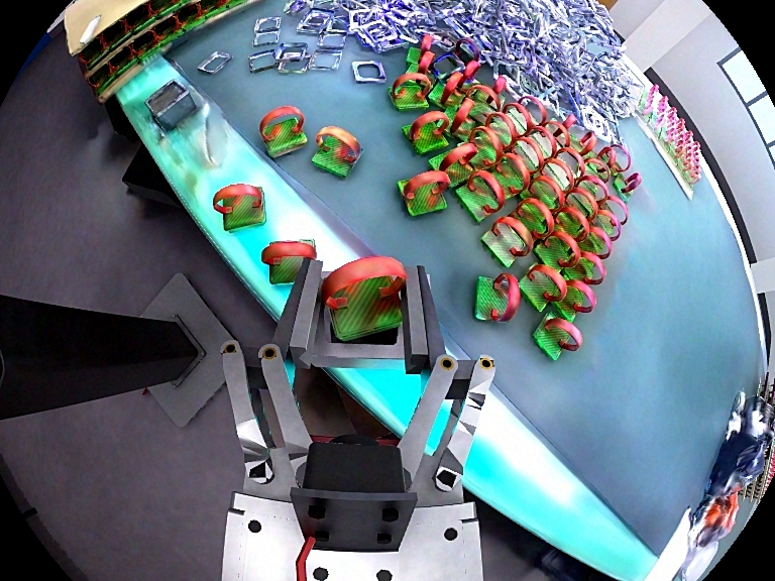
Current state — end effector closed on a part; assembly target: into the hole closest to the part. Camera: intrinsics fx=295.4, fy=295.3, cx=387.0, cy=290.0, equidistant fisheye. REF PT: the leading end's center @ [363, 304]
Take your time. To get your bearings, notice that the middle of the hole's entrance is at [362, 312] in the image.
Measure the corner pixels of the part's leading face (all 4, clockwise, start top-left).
[322, 285], [386, 270], [406, 324], [337, 343]
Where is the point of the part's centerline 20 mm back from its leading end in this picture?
[364, 291]
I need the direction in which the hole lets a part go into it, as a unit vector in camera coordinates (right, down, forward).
[-0.04, 0.42, 0.91]
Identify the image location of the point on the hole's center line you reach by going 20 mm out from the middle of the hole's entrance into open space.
[361, 300]
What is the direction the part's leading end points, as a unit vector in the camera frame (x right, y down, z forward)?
[-0.11, 0.43, 0.89]
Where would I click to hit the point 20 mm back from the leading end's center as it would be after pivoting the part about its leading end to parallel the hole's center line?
[361, 292]
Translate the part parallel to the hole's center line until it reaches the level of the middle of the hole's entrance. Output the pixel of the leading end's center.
[363, 307]
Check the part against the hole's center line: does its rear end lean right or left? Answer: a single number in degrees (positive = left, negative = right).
-4
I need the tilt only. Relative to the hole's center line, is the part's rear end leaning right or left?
right
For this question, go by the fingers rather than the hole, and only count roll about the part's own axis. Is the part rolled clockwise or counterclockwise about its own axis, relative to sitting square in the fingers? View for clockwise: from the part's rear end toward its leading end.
counterclockwise
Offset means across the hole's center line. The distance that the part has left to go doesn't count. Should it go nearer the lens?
Yes
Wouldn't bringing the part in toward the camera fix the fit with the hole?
Yes
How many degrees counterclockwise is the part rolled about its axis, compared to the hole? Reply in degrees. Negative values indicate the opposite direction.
19
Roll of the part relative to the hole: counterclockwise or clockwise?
counterclockwise
